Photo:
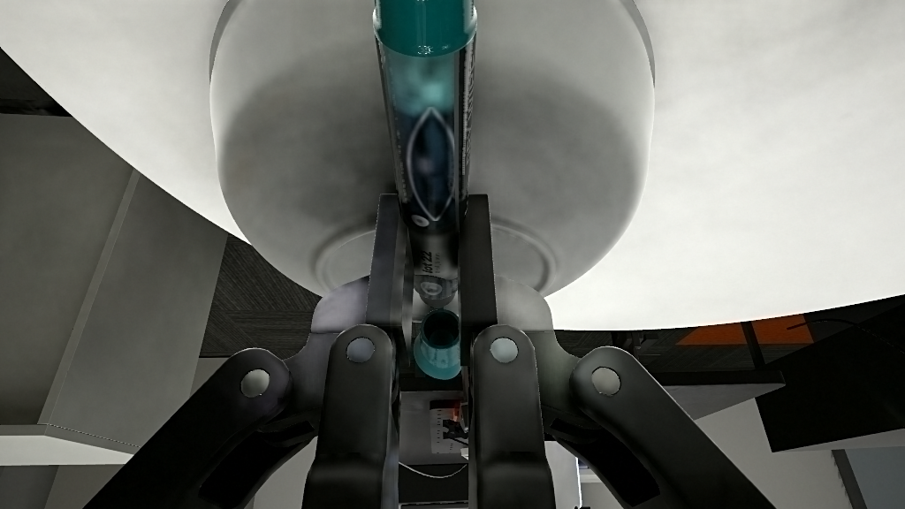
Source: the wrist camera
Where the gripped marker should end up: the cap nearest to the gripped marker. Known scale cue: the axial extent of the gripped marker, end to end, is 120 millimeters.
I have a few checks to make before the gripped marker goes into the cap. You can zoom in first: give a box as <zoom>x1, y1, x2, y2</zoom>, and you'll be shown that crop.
<zoom>400, 260, 510, 370</zoom>
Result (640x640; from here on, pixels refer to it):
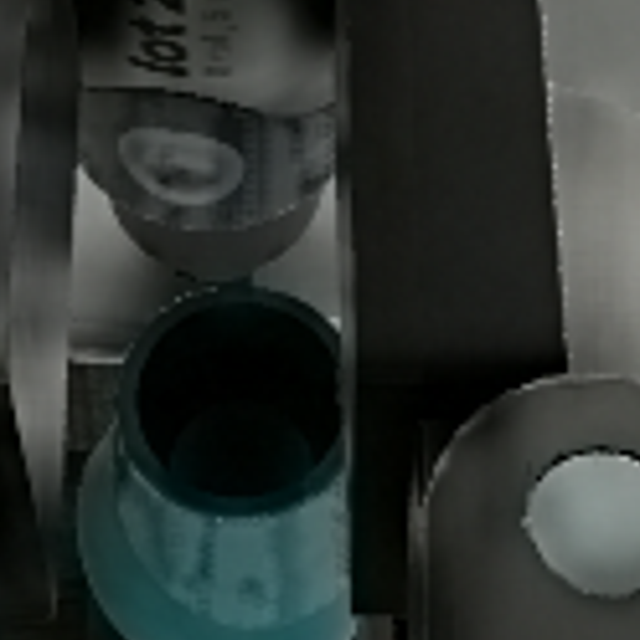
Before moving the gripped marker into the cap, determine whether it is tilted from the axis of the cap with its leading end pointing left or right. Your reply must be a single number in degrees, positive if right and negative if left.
0.5
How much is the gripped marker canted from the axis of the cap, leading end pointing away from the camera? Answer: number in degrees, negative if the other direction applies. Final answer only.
0.4
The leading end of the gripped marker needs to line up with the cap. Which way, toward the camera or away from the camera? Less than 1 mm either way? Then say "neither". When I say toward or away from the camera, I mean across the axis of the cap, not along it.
Toward
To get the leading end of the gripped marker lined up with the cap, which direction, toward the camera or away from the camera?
Toward
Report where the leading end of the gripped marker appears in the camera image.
[232, 268]
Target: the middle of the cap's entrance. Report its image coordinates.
[240, 398]
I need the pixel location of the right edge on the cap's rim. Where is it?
[345, 396]
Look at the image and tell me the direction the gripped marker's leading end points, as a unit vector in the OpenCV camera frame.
[-0.01, 0.48, 0.88]
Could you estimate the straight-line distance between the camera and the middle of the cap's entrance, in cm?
18.3 cm
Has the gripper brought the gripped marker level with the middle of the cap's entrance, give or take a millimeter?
No
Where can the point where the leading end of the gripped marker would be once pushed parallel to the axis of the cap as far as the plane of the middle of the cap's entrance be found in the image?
[234, 370]
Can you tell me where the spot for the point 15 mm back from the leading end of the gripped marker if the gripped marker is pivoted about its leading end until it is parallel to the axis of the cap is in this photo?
[231, 162]
